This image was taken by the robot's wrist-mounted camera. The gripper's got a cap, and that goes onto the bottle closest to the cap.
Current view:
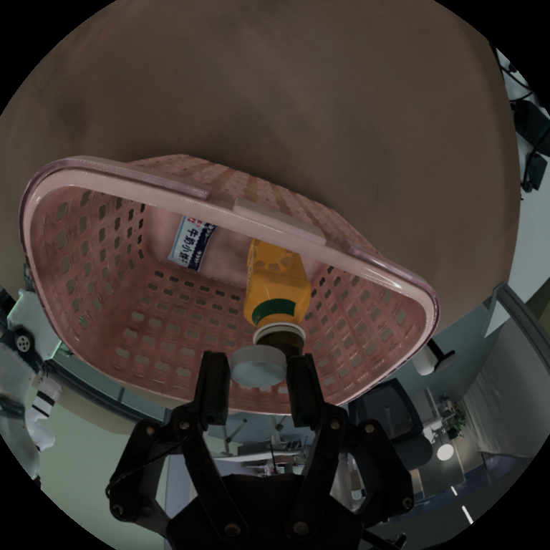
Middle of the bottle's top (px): [280, 355]
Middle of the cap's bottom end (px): [258, 360]
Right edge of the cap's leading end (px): [285, 359]
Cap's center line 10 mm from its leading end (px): [258, 372]
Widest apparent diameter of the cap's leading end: 56 px
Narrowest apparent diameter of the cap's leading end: 29 px
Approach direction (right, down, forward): [-0.05, -0.60, 0.80]
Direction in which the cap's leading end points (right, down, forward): [-0.07, -0.58, 0.81]
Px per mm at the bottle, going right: 1.3
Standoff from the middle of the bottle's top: 8.6 mm
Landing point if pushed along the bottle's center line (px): [258, 350]
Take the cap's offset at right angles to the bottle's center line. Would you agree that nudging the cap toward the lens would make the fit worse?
Yes
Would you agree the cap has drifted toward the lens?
Yes
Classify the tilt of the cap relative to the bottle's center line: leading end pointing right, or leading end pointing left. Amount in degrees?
Left, 1°
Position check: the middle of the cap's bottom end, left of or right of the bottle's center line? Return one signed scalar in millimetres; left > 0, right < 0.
16.6
